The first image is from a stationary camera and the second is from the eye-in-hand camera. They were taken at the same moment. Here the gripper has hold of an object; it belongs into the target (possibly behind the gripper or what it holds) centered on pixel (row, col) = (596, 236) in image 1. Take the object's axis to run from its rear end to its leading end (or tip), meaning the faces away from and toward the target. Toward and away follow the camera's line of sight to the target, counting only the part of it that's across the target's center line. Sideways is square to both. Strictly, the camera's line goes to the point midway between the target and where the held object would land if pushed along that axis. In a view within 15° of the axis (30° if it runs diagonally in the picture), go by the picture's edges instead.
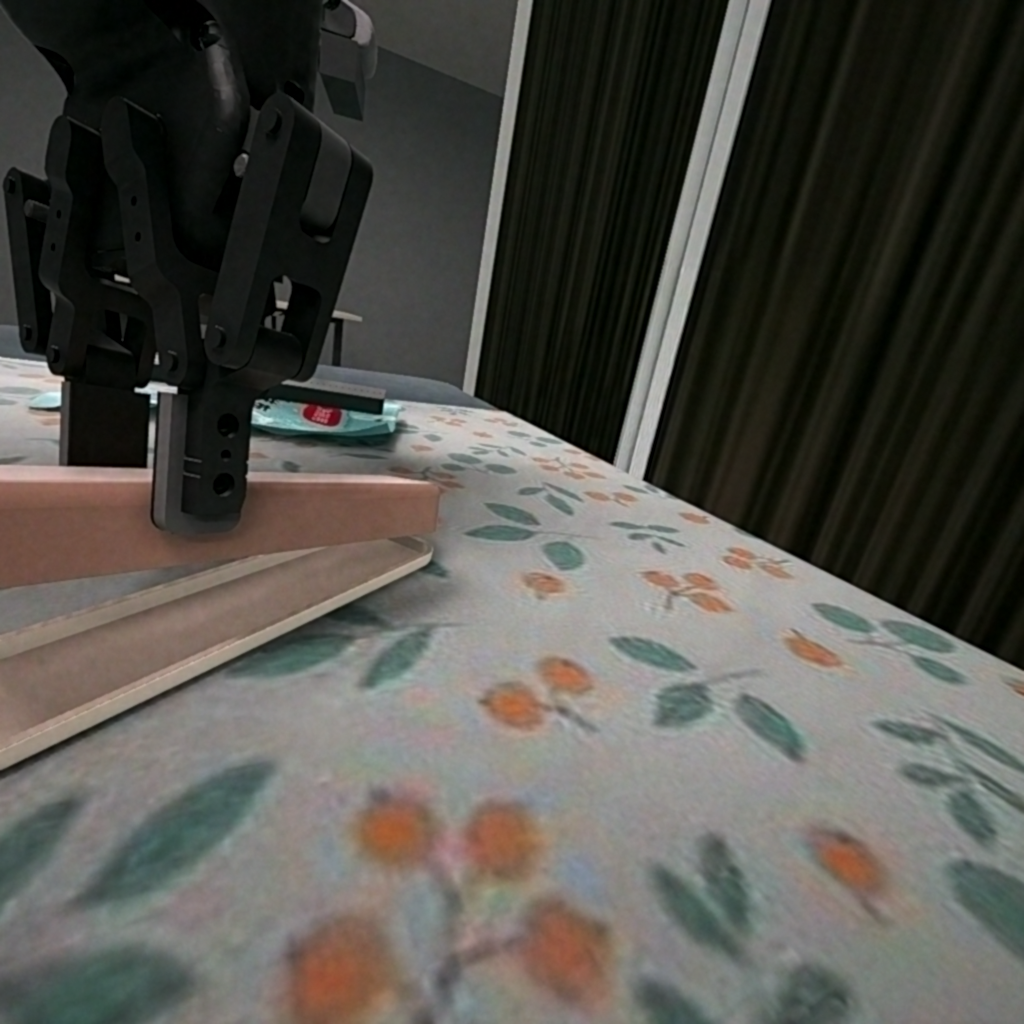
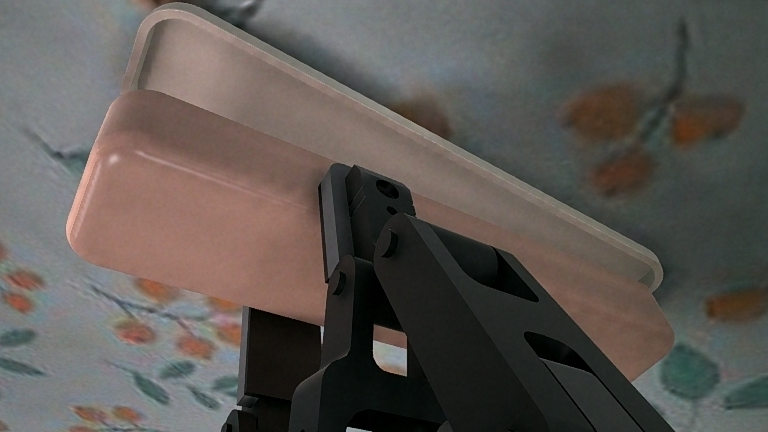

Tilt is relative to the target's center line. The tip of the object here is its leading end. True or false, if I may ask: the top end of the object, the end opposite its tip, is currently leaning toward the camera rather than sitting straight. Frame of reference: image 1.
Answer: False

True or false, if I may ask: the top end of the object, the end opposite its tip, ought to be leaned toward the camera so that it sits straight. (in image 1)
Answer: True

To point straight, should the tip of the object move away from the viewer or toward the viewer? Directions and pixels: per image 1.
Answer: away

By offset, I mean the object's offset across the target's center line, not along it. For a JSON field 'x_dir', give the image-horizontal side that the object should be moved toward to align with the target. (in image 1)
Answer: left

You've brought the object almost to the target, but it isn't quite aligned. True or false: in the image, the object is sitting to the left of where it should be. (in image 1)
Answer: False

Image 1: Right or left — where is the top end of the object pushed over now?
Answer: It is pushed over to the right.

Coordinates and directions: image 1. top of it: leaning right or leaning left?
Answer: right

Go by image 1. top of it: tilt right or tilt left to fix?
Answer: left
